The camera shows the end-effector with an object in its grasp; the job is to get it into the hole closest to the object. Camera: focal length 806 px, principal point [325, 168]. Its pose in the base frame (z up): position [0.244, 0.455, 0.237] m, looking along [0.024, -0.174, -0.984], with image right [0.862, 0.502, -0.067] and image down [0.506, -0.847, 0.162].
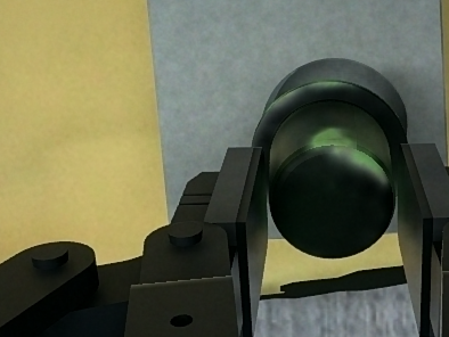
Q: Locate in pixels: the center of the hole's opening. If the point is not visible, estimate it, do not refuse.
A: [334, 133]

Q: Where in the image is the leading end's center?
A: [329, 156]

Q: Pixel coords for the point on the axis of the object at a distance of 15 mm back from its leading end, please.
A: [331, 179]

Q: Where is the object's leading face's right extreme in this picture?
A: [408, 155]

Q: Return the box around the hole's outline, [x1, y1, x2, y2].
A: [260, 57, 409, 206]

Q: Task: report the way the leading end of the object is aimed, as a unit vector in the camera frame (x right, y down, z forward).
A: [-0.01, -0.32, 0.95]

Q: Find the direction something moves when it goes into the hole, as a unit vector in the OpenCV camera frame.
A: [0.07, -0.16, 0.98]

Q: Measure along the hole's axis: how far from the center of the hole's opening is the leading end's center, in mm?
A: Can't tell exactly when looking along the axis: roughly 19 to 40 mm. A look from the side would help.

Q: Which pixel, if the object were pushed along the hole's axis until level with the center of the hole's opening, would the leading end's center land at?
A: [335, 142]

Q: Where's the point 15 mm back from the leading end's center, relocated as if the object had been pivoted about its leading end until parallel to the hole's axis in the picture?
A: [325, 167]

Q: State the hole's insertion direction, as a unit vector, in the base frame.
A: [0.00, 0.00, -1.00]

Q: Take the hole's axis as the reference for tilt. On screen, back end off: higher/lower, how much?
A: Lower, 10°

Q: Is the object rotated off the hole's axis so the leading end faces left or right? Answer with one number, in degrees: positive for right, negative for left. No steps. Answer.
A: -5

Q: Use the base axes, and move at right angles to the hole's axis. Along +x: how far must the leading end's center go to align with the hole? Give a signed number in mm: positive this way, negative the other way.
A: -1.4

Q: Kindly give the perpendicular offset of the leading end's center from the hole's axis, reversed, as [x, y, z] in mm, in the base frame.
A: [-1.4, 2.0, 0.0]

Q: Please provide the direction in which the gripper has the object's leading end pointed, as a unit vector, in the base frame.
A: [-0.15, 0.10, -0.98]
